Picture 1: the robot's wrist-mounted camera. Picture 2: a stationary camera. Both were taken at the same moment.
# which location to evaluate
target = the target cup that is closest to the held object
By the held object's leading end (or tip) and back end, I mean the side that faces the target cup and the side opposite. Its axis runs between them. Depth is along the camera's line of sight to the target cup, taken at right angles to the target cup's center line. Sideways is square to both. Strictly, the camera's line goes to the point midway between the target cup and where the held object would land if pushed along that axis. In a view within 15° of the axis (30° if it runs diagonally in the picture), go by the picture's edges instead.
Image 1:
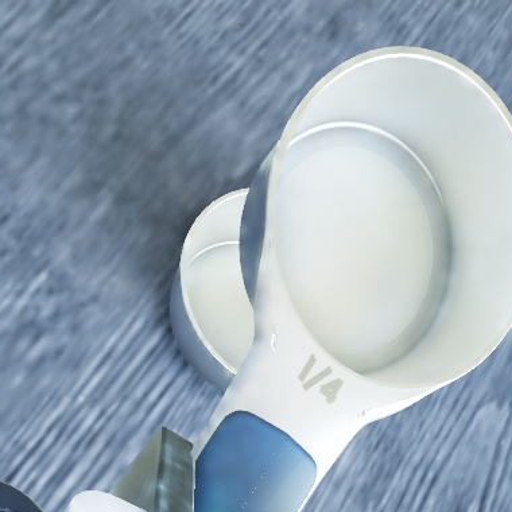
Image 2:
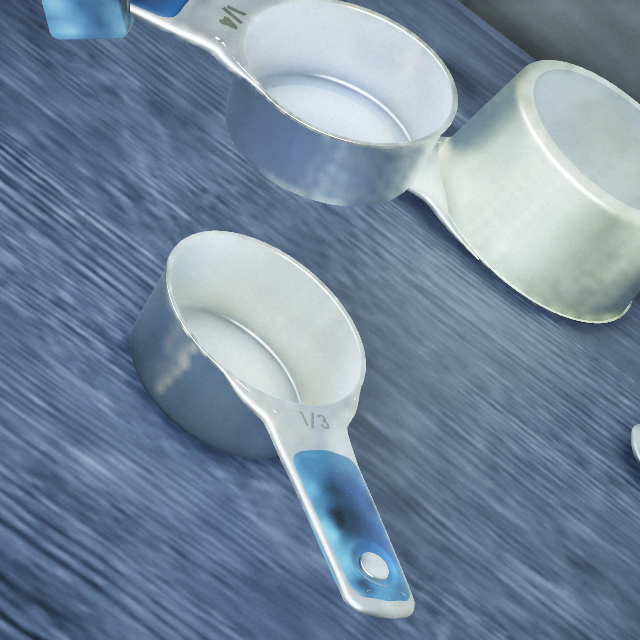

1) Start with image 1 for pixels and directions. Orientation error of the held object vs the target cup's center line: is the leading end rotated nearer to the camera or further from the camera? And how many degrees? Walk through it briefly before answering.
Leading end at [350, 255]
20 mm back along its center line: [400, 235]
If it were straight, that would be at [404, 210]
The difference has a component of 15.7 px nearer to the camera
At about 4.03 px/mm, that's 15.7 / 4.03 = 3.9 mm
Its back end leans asin(3.9 / 20) = 11° that way, so its leading end points further from the camera
Answer: Further, 11°

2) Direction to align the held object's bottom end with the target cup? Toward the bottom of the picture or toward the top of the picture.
Up

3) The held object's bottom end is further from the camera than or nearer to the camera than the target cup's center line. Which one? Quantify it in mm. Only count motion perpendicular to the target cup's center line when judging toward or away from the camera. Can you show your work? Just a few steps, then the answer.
Image 1: leading end at [350, 255], target cup at [279, 289]
Image 2: leading end at [321, 140], target cup at [267, 317]
Let g be the gap along the axis, d the offset away from image 1's camera, and s the offset downward in image 1
s ≈ 5.4 mm
In image 1 it looks 16.9 mm out along the axis: 0.56 g + 0.83 d - 0.02 s = 16.9
In image 2 it looks 46.1 mm out along the axis: 0.83 g - 0.09 d - 0.56 s = 46.1
Solving: g = 57.2 mm, d = -18.1 mm
Answer: Nearer, 18.1 mm

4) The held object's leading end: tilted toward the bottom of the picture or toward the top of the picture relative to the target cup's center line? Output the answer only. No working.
Up
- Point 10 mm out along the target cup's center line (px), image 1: [293, 276]
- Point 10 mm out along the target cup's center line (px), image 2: [286, 294]
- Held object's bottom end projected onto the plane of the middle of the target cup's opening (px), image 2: [212, 280]
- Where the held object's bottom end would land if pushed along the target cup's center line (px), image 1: [252, 335]
